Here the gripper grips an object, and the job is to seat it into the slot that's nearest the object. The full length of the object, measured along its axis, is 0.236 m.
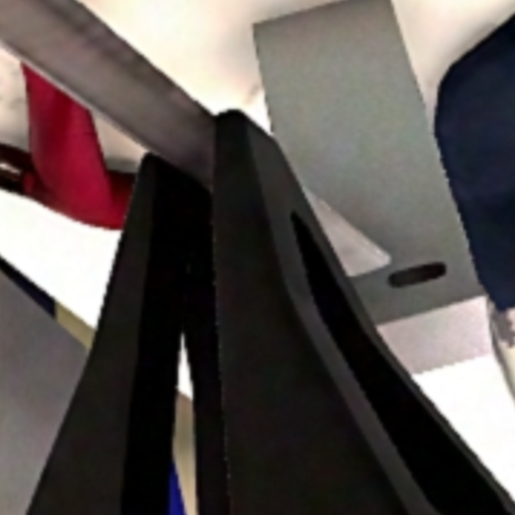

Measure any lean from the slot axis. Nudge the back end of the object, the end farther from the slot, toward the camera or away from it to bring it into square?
Away from it

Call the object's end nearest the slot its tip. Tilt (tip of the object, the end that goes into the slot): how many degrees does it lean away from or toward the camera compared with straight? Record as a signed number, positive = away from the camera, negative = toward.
8°

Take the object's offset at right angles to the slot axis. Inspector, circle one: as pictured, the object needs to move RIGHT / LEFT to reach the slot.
Right

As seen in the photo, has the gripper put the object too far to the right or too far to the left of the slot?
It has put it too far to the left.

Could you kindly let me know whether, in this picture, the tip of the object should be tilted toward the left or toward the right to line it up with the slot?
The tip should be tilted toward the left.

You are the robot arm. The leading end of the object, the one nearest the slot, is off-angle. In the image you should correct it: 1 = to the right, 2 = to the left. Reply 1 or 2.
2
